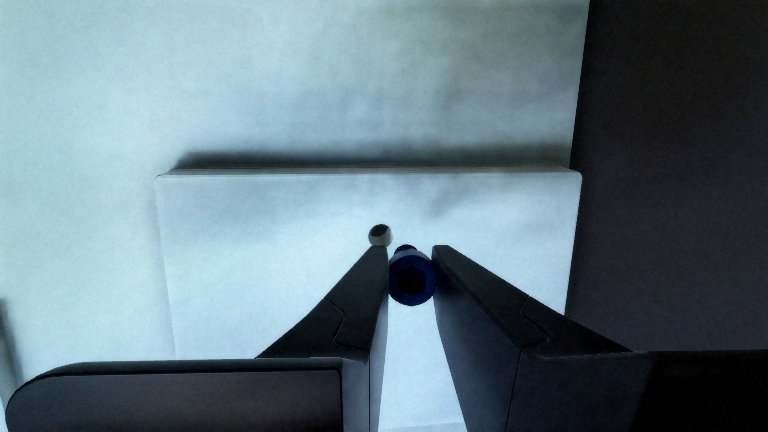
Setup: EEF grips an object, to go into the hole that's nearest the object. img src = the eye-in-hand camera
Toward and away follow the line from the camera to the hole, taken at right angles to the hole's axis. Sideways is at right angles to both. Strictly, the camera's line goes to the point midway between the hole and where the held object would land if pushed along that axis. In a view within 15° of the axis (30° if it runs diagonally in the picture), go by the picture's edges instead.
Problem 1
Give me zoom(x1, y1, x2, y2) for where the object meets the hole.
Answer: zoom(330, 190, 450, 310)
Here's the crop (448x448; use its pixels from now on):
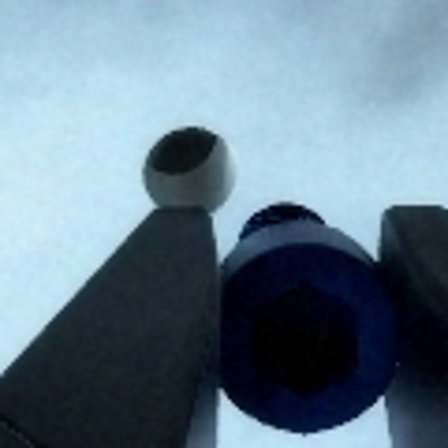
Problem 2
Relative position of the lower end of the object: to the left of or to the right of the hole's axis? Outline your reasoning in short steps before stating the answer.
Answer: Leading end at [284, 250], hole at [190, 173]
Gap along the axis ≈ 20.7 mm
Pushed straight in, it lands at [247, 176]
Its miss has a component of 49.7 px to the right
Scale that way ≈ 10.37 px/mm
Offset = 49.7 / 10.37 = 4.8 mm
Final answer: Right
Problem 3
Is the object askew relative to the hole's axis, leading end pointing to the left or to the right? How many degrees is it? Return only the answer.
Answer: Right, 4°
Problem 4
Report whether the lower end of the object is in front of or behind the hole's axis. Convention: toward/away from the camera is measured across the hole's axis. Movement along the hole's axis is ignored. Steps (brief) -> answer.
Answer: Leading end at [284, 250], hole at [190, 173]
Gap along the axis ≈ 20.7 mm
Pushed straight in, it lands at [247, 176]
Its miss has a component of 26.2 px away from the viewer
Scale that way ≈ 9.81 px/mm
Offset = 26.2 / 9.81 = 2.7 mm
Final answer: Behind
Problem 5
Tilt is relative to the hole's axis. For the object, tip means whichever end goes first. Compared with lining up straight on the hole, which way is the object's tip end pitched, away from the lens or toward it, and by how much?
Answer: Away from the lens, 11°
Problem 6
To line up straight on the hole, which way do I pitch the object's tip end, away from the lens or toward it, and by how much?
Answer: Toward the lens, 11°
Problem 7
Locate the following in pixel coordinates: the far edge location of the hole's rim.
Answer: [209, 213]
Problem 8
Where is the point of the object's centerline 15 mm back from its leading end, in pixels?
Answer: [294, 292]
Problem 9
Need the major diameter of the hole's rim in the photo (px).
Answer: 94 px
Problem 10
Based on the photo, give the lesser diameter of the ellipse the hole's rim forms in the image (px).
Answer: 88 px
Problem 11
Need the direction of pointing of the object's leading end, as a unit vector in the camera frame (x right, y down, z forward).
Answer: [0.01, -0.11, 0.99]
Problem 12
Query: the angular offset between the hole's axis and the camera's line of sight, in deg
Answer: 19°
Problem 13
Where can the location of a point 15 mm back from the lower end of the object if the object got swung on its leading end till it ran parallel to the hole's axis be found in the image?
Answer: [320, 320]
